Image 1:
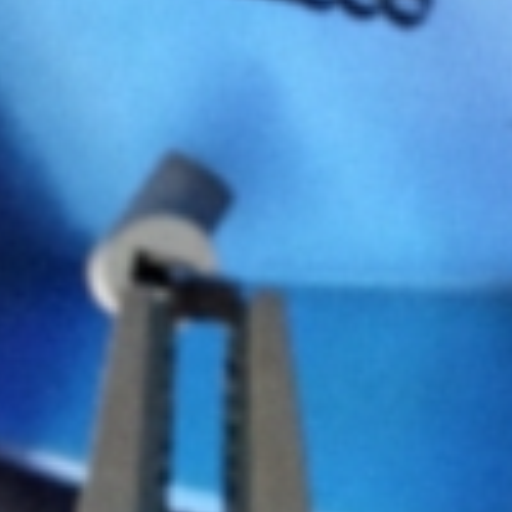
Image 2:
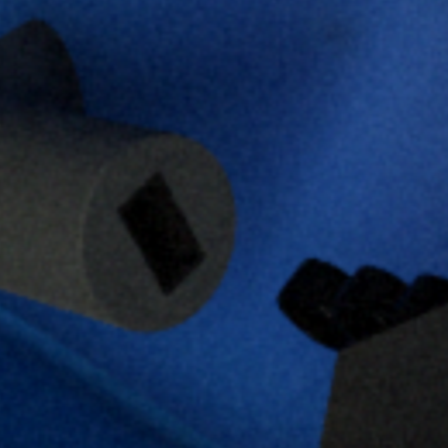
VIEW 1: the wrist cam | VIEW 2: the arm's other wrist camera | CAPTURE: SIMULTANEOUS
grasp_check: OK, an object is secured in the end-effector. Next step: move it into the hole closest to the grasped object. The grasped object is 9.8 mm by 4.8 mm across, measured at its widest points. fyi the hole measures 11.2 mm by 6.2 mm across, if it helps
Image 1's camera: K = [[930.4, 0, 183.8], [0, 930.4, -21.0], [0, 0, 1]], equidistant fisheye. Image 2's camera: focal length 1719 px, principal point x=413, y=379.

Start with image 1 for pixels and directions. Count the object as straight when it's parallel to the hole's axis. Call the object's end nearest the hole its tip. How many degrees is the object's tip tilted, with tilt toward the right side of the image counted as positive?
10°
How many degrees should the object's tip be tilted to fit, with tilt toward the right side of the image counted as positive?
-10°
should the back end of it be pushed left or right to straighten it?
right
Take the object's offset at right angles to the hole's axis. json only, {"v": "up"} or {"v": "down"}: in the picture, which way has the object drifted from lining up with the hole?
{"v": "down"}
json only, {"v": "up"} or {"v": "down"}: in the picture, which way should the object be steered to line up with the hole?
{"v": "up"}
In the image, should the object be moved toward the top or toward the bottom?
Top
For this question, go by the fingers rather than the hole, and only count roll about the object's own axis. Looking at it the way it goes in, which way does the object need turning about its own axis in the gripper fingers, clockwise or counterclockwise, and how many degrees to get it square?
5° counterclockwise
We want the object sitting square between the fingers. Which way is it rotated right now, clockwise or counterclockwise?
Right now it's rotated clockwise, by 5°.
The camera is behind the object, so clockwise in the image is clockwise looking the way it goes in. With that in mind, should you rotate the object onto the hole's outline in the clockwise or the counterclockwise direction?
Rotate it in the clockwise direction.
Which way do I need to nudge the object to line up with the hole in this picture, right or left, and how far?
Left, 4 mm
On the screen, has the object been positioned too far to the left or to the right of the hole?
It has been positioned too far to the right.
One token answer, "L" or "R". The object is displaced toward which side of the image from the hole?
R
